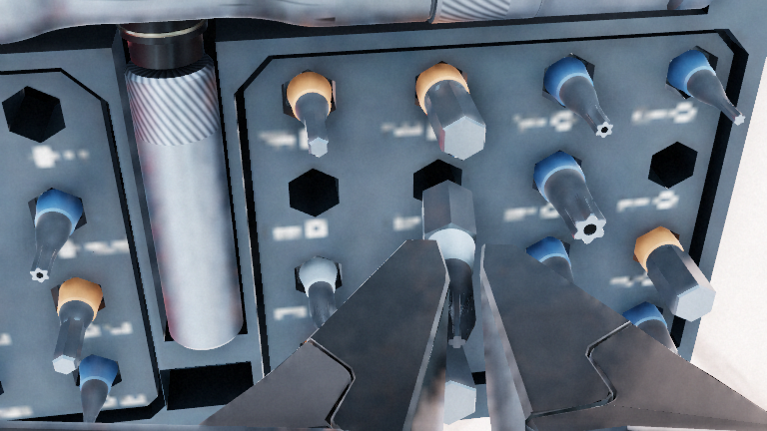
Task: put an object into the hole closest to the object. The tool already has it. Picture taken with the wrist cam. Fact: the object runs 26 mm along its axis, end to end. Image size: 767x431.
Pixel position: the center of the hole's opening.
[437, 183]
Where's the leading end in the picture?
[446, 199]
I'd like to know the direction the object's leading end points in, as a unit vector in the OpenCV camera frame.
[0.01, -0.62, 0.78]
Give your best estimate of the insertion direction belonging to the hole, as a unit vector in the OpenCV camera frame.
[-0.14, -0.54, 0.83]
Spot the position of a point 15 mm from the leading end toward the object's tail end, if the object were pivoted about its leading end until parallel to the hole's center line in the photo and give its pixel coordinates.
[472, 266]
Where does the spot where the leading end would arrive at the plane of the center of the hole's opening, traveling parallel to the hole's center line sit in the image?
[430, 157]
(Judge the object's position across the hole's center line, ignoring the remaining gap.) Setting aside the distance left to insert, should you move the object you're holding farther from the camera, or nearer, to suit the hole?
Farther
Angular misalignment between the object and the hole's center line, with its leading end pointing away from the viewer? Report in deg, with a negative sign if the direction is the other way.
-2
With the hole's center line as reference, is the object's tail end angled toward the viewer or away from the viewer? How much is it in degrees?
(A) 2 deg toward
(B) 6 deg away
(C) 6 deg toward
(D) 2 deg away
D
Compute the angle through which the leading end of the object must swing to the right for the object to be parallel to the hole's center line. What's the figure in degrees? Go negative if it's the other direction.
-10
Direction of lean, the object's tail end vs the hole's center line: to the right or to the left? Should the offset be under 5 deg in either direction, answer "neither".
left
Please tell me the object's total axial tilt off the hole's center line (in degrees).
10
